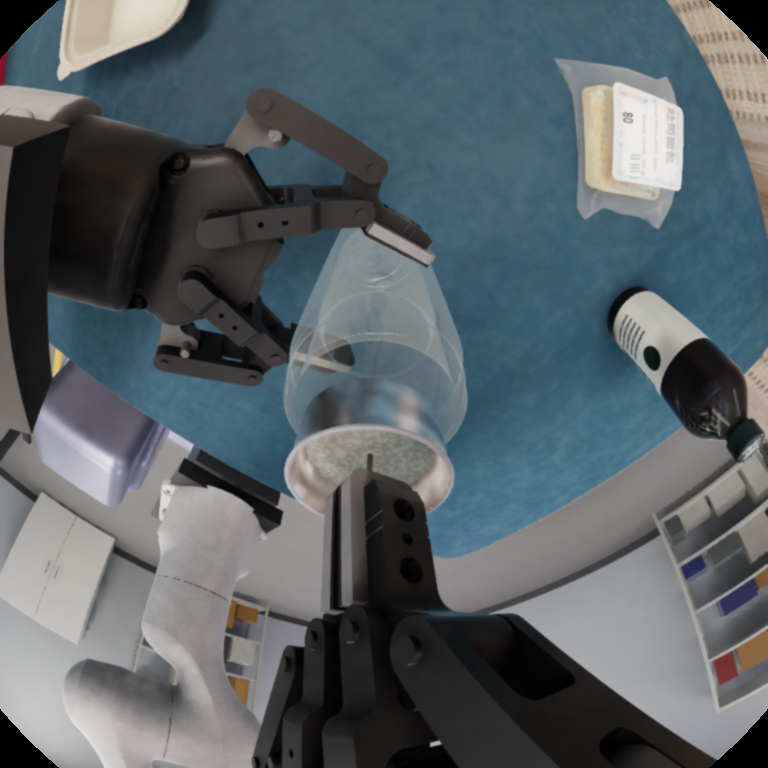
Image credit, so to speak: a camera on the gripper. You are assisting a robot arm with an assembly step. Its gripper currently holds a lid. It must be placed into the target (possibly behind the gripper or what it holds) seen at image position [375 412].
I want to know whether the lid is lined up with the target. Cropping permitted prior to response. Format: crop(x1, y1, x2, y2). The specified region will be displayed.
crop(180, 300, 520, 640)
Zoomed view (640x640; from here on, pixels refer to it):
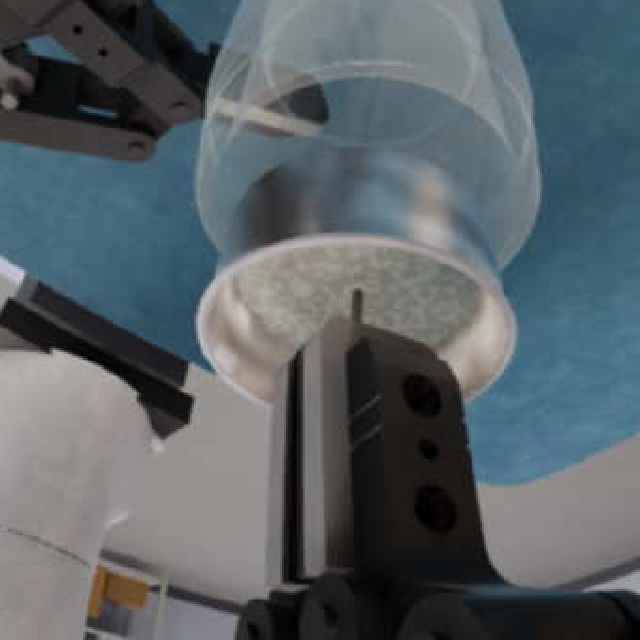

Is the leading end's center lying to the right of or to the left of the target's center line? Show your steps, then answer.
Leading end at [359, 252], target at [368, 211]
Gap along the axis ≈ 2.5 mm
Pushed straight in, it lands at [360, 242]
Its miss has a component of 6.7 px to the left
Scale that way ≈ 5.58 px/mm
Offset = 6.7 / 5.58 = 1.2 mm
Answer: Left

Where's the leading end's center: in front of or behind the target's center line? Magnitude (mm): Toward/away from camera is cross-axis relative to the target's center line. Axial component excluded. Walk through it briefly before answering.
Leading end at [359, 252], target at [368, 211]
Gap along the axis ≈ 2.5 mm
Pushed straight in, it lands at [360, 242]
Its miss has a component of 31.6 px away from the viewer
Scale that way ≈ 4.0 px/mm
Offset = 31.6 / 4.0 = 7.9 mm
Answer: Behind, 7.9 mm

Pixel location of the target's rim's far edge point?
[364, 308]

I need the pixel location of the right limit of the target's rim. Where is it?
[520, 215]

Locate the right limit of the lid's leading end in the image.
[489, 256]

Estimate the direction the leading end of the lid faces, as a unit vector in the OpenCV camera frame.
[0.01, -0.61, 0.79]

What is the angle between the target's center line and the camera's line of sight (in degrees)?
43 degrees

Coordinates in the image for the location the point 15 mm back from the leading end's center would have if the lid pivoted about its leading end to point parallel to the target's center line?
[357, 317]

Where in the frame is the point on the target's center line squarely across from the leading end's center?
[367, 220]

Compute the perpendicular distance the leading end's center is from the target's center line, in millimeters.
8.0 mm
